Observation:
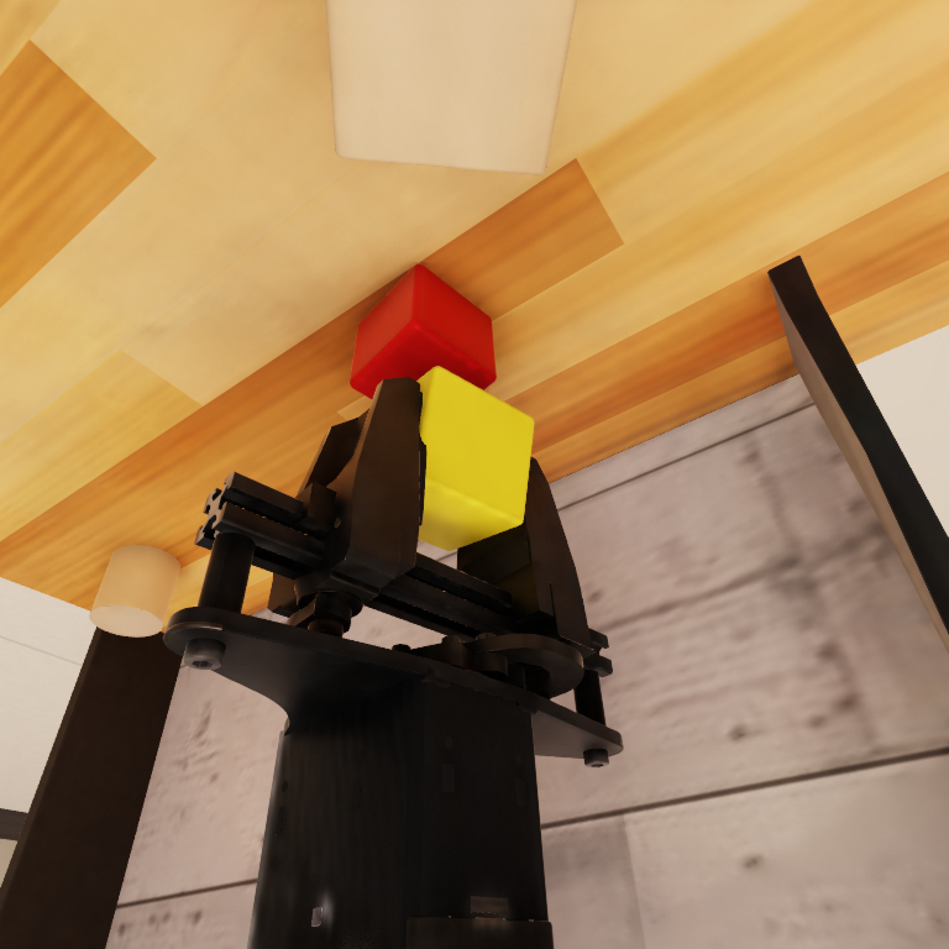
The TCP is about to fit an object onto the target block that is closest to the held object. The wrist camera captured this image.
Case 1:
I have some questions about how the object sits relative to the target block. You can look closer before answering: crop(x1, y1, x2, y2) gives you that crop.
crop(220, 220, 600, 600)
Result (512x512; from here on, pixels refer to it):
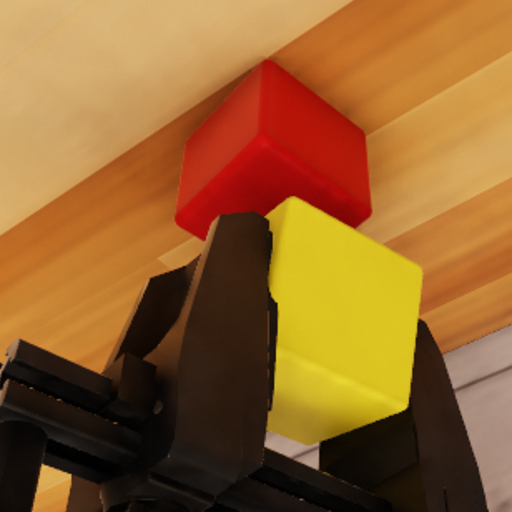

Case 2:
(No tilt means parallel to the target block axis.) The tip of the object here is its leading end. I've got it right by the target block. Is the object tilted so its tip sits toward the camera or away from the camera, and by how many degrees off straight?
Tip toward the camera, 13°

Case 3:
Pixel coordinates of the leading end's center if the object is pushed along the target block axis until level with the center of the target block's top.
[312, 199]

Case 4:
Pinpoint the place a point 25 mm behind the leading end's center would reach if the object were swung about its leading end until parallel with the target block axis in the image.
[316, 366]

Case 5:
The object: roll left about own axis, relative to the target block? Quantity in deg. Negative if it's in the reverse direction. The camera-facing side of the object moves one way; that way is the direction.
+6

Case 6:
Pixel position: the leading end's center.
[314, 261]

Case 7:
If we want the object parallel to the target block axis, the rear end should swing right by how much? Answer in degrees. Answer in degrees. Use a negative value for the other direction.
+9

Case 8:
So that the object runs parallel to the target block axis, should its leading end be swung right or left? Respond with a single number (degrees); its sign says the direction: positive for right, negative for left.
-9

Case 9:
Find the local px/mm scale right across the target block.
4.9

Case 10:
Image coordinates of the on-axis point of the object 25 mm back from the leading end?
[292, 381]

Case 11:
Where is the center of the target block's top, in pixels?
[273, 221]

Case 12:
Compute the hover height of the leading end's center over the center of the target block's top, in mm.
17.4 mm

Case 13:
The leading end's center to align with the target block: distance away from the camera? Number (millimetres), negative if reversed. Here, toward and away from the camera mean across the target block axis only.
+5.9

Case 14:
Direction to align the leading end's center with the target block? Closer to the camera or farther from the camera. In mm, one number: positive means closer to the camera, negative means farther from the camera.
-5.9

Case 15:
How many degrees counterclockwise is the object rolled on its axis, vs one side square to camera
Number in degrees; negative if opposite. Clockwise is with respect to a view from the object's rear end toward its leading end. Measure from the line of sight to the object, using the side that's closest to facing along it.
-30

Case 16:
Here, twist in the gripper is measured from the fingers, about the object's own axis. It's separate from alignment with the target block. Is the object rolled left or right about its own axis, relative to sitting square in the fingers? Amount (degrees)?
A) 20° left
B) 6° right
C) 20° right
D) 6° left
D

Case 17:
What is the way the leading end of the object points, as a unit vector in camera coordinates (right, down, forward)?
[0.13, -0.88, 0.46]
